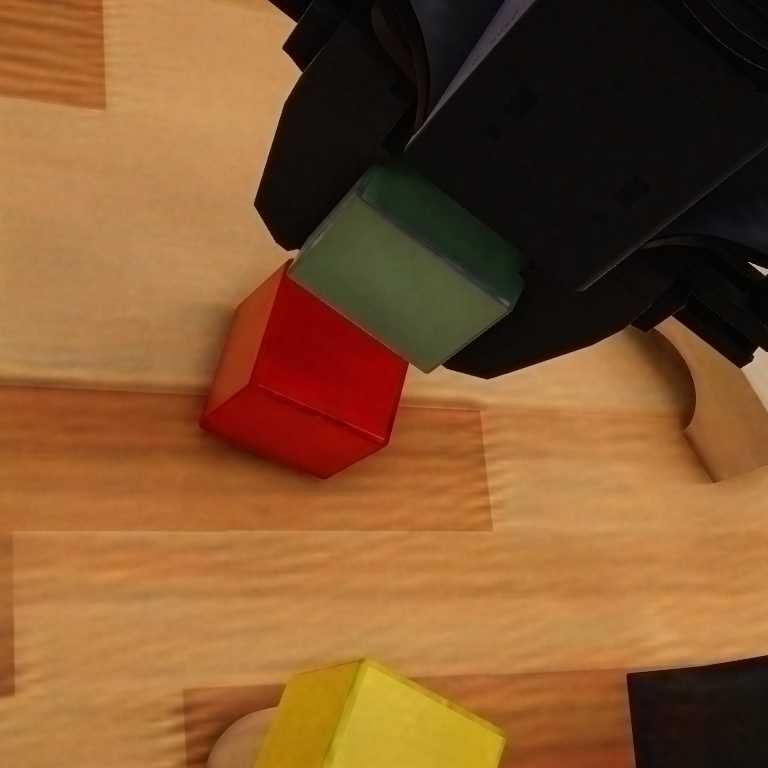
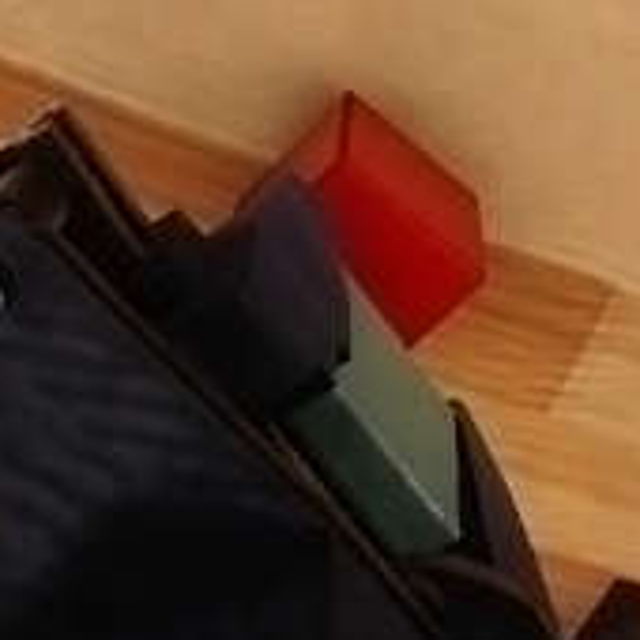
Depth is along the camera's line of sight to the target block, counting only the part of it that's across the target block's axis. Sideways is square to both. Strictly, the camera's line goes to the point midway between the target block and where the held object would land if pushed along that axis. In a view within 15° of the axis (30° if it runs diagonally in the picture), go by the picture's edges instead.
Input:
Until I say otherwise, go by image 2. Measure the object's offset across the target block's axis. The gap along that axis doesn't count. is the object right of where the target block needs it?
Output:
no
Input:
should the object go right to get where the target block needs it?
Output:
yes
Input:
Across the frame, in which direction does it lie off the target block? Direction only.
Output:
left
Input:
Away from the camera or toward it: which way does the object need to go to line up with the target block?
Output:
away
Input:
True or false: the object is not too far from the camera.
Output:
True
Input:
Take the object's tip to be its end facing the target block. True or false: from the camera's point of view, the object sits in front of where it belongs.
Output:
True
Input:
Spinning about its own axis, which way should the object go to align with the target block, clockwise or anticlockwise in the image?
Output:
It should go anticlockwise.
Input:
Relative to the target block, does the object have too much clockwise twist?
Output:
Yes.
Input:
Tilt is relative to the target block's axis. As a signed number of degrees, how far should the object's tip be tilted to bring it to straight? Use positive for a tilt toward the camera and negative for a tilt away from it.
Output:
+3.7°
